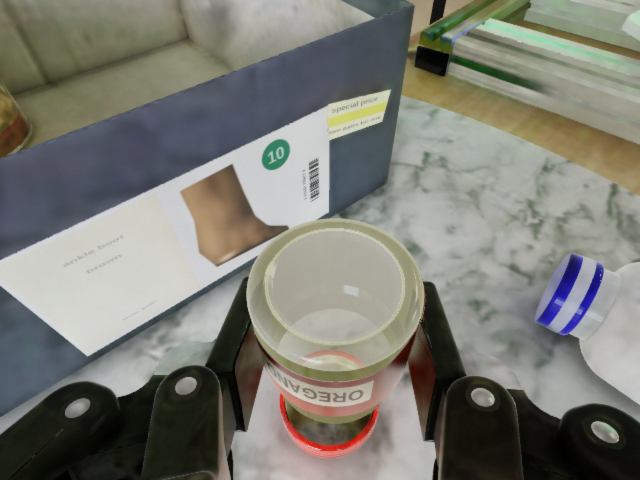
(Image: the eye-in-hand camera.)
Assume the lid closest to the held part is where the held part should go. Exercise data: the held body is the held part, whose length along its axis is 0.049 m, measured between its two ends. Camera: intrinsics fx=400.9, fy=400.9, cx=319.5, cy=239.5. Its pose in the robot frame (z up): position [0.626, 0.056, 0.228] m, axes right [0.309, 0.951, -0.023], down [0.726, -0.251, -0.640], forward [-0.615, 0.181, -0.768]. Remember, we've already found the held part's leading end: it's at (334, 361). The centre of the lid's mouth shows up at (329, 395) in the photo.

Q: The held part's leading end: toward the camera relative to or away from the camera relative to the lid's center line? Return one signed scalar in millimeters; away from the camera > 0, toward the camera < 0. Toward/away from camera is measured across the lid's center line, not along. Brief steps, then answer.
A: Bottom at (334, 361), lid at (329, 395)
Gap along the axis ≈ 48.4 mm
Pushed straight in, it lands at (333, 406)
Its miss has a component of 11.0 px toward the camera
Scale that way ≈ 2.36 px/mm
Offset = 11.0 / 2.36 = 4.7 mm
Final answer: -4.7
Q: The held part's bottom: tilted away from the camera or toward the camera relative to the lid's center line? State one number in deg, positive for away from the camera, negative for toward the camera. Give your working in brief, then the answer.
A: Bottom at (334, 361)
30 mm back along its center line: (334, 316)
If it were straight, that would be at (334, 317)
The difference has a component of 0.5 px away from the camera
At about 3.18 px/mm, that's 0.5 / 3.18 = 0.2 mm
Its tail end leans asin(0.2 / 30) = 0° that way
Final answer: 0
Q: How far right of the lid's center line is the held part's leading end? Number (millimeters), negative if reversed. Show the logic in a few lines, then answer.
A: Bottom at (334, 361), lid at (329, 395)
Gap along the axis ≈ 48.4 mm
Pushed straight in, it lands at (333, 406)
Its miss has a component of 4.5 px right
Scale that way ≈ 2.31 px/mm
Offset = 4.5 / 2.31 = 1.9 mm
Final answer: 1.9
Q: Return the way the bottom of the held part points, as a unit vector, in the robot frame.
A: [0.01, 0.00, -1.00]
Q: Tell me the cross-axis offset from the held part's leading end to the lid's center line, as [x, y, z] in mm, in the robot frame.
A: [-5.0, -0.3, 0.0]
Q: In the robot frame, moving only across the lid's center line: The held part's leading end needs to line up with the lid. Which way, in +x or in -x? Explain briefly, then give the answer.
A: Move right ≈ -2.0 mm, along [0.32, 0.95, 0.00]
Move away from the camera ≈ 4.7 mm, along [-0.95, 0.32, 0.00]
x: -2.0 × 0.32 + 4.7 × -0.95 = -5.1 mm
Final answer: -x
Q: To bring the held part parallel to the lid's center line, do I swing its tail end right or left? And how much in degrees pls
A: 0 degrees
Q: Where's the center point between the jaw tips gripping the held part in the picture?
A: (335, 301)
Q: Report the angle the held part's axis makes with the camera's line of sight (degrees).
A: 23 degrees
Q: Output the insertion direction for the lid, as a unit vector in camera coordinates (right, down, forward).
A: [0.02, 0.64, 0.77]
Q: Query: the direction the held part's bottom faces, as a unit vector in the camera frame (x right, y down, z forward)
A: [0.03, 0.64, 0.76]
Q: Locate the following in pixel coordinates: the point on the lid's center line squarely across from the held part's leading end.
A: (328, 347)
